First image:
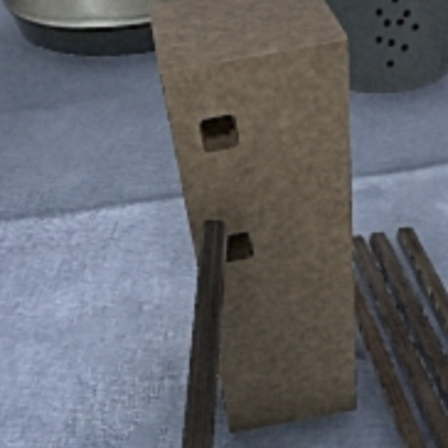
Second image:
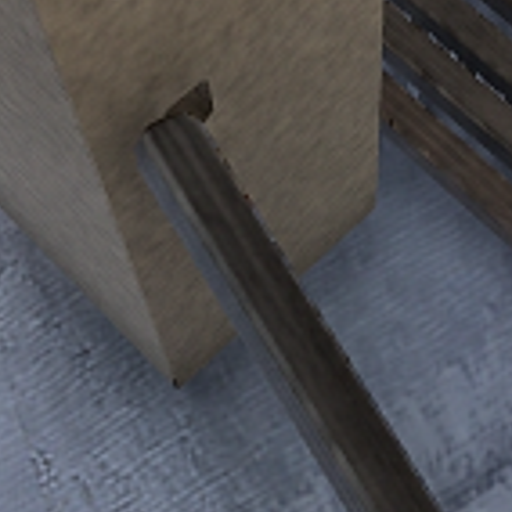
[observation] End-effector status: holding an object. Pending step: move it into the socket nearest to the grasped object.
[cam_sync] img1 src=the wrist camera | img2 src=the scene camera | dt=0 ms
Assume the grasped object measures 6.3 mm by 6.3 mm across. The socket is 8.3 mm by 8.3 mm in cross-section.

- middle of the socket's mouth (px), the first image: [236, 247]
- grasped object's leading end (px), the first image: [215, 225]
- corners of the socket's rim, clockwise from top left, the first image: [217, 236], [250, 230], [254, 257], [222, 263]
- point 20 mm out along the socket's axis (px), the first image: [248, 296]
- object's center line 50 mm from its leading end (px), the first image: [200, 404]
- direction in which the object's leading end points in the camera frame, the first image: [0.05, -0.83, 0.56]
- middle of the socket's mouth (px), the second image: [181, 120]
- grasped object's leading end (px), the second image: [157, 124]
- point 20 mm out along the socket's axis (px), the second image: [319, 251]
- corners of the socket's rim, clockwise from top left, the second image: [145, 128], [207, 75], [214, 113], [155, 164]
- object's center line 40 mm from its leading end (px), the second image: [384, 495]
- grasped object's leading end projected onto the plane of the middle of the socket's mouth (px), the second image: [135, 104]
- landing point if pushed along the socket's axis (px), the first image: [213, 218]

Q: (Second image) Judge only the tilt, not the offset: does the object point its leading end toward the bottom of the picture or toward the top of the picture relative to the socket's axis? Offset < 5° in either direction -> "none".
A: up

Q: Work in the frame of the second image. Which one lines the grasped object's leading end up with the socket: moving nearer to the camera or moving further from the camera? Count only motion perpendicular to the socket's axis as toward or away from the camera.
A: further

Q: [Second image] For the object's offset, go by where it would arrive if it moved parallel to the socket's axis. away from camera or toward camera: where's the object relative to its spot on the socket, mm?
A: toward camera, 10.5 mm

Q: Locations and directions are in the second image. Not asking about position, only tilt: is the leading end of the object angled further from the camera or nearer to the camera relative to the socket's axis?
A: nearer

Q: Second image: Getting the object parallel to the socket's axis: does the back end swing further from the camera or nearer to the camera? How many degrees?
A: nearer, 9°

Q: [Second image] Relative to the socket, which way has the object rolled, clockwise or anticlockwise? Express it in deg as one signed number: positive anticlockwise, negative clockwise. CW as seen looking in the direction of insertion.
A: -10

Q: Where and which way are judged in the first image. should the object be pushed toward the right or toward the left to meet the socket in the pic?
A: toward the right

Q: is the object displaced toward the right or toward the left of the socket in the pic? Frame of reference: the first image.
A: toward the left
